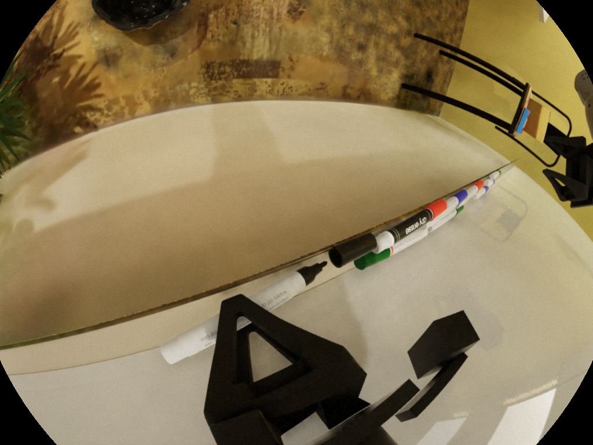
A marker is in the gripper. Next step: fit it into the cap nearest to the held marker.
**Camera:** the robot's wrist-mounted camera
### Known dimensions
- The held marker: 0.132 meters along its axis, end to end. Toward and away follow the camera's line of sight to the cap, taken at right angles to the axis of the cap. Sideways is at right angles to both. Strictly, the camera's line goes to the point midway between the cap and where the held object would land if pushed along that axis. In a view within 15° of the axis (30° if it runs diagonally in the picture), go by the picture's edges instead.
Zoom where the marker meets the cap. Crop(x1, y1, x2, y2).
crop(270, 220, 370, 320)
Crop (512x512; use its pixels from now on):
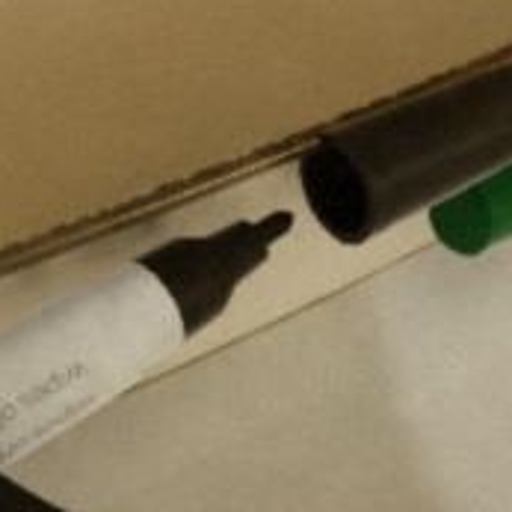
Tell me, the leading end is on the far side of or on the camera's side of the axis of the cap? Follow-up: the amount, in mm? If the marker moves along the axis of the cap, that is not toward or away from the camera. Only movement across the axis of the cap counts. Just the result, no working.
far side, 6.8 mm
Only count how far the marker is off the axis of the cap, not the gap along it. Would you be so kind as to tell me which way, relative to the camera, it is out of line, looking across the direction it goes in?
Away from the camera
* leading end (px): (290,215)
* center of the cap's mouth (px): (336,189)
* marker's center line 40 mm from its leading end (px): (77,351)
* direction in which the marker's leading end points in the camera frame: [0.78, -0.37, 0.50]
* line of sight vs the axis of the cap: 57 degrees
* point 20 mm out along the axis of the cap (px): (225,238)
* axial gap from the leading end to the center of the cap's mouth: 4.9 mm
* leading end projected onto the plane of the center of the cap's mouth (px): (316,204)
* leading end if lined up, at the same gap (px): (310,201)
